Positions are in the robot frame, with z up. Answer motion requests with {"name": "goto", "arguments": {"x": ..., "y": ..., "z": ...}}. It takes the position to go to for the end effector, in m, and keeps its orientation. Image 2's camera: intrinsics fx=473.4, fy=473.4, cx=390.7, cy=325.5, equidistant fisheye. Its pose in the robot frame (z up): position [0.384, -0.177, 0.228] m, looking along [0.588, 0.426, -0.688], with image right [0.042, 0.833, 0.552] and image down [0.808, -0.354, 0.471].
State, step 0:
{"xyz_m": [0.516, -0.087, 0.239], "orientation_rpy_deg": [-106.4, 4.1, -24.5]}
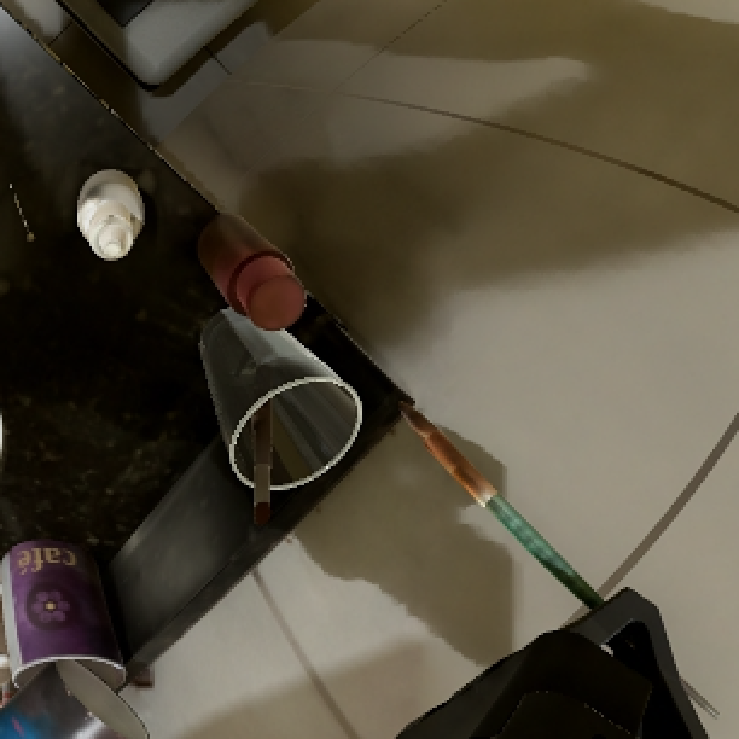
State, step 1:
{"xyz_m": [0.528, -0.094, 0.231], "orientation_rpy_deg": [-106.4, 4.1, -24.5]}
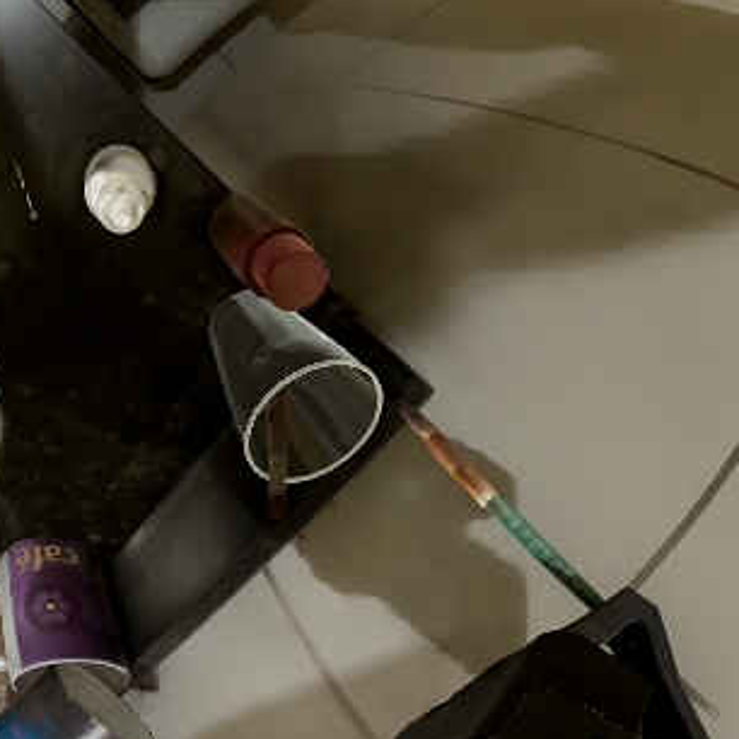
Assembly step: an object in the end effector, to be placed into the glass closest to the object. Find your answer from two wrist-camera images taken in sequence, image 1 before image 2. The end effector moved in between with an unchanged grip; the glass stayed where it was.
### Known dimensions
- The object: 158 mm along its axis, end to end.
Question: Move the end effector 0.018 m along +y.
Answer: {"name": "goto", "arguments": {"x": 0.528, "y": -0.076, "z": 0.231}}
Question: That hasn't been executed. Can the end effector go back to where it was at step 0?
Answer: {"name": "goto", "arguments": {"x": 0.516, "y": -0.087, "z": 0.239}}
